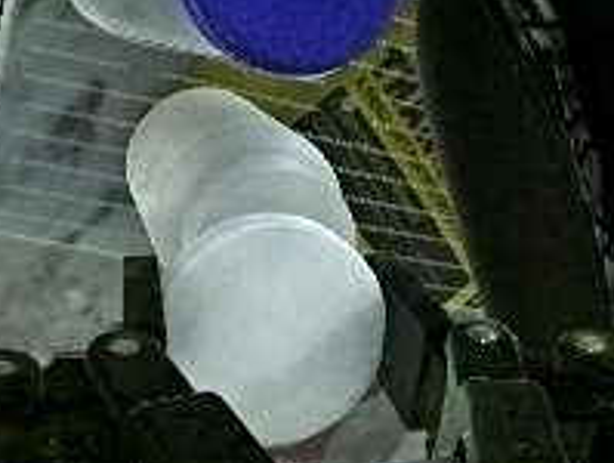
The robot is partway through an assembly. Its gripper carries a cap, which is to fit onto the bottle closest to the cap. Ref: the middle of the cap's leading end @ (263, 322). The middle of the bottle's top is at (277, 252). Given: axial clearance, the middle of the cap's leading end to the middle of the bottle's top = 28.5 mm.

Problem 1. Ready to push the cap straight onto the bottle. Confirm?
Not yet. Swing the cap's tail end 5° right and 6° toward the bottom of the picture, pivoting on its leading end. Shift the cap 11.1 mm right and 4.4 mm toward the top of the picture. Then slide it straight on.
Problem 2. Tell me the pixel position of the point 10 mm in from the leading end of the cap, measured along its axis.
(273, 339)
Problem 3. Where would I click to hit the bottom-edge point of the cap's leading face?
(257, 424)
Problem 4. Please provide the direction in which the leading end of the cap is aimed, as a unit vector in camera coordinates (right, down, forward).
[-0.02, -0.20, 0.98]
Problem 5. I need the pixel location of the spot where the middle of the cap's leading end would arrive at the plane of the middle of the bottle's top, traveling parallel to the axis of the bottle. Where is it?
(231, 272)
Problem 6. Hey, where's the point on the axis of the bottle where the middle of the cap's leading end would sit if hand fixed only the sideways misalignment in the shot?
(316, 299)
